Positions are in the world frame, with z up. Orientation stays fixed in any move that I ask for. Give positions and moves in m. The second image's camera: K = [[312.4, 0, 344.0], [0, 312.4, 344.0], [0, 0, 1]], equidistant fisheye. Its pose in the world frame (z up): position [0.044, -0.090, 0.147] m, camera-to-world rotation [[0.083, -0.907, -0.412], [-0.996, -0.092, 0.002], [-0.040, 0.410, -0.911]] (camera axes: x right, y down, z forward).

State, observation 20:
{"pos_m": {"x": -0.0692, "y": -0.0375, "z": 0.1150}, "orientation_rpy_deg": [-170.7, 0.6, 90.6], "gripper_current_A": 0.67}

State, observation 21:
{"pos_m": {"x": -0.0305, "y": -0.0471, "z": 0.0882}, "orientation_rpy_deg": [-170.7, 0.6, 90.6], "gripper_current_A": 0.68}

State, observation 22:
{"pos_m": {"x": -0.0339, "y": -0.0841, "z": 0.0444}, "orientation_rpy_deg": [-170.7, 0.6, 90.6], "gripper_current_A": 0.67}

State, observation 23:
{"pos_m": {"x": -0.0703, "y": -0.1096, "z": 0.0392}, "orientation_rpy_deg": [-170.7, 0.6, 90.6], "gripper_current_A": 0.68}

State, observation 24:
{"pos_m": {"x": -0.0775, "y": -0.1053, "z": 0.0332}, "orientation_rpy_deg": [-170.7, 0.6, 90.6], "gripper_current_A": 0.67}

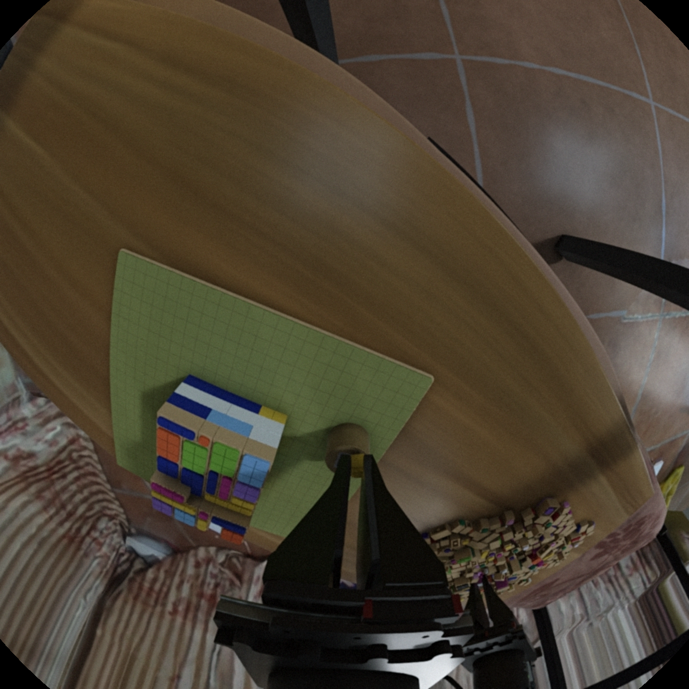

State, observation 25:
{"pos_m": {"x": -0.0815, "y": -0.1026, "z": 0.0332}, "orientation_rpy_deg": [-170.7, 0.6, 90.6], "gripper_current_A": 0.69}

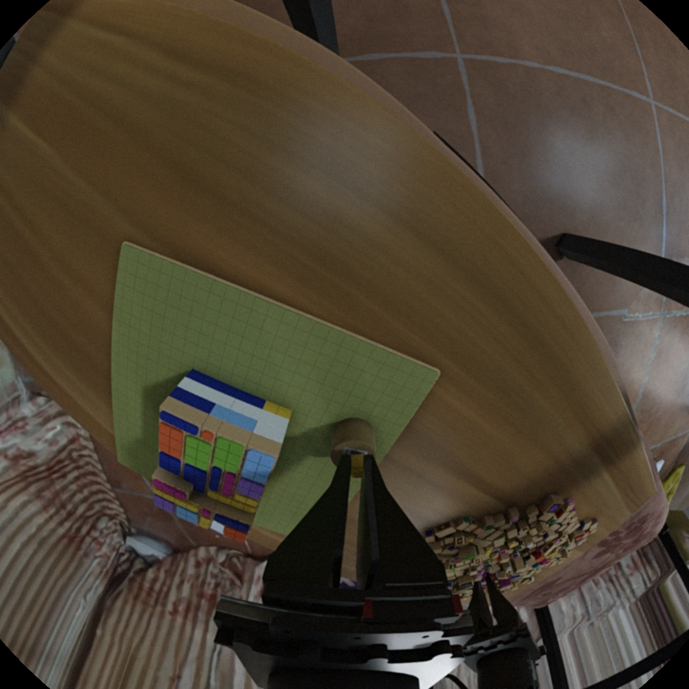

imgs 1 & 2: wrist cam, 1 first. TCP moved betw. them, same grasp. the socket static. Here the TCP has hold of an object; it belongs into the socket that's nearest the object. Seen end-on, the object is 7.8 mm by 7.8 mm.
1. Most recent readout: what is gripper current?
0.69 A

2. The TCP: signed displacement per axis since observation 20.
{"x": -0.0123, "y": -0.0651, "z": -0.0818}
